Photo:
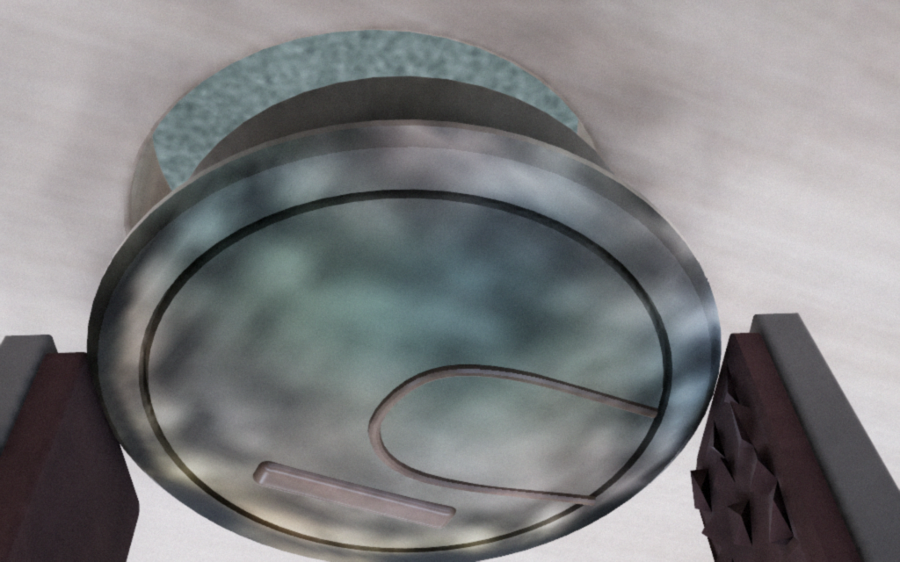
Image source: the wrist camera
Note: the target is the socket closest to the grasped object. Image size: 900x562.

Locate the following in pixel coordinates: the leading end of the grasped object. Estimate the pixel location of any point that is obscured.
(406, 283)
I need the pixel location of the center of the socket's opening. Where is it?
(374, 241)
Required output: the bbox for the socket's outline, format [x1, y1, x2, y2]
[128, 33, 608, 386]
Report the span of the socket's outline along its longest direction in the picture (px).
480 px
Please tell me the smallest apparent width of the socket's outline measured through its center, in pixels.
353 px
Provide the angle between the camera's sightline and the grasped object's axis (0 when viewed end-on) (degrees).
41°
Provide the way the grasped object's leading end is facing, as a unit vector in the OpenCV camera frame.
[-0.03, -0.66, 0.75]
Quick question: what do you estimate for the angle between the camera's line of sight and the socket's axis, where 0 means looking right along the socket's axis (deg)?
43°
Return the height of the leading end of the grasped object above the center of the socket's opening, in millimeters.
5.8 mm
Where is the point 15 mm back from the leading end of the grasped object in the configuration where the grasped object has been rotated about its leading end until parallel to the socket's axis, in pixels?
(416, 418)
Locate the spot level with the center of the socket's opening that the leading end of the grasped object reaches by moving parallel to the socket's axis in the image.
(402, 240)
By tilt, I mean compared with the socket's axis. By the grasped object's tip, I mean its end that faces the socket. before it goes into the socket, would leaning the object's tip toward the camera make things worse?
no
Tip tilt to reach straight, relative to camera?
5° toward the camera.
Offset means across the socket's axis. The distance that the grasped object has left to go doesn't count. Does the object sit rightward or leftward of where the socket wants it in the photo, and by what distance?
Rightward, 2.7 mm
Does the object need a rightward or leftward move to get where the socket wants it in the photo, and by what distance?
Leftward, 2.7 mm
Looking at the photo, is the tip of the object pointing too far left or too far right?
It's pointing too far right.
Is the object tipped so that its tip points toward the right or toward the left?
Its tip points toward the right.
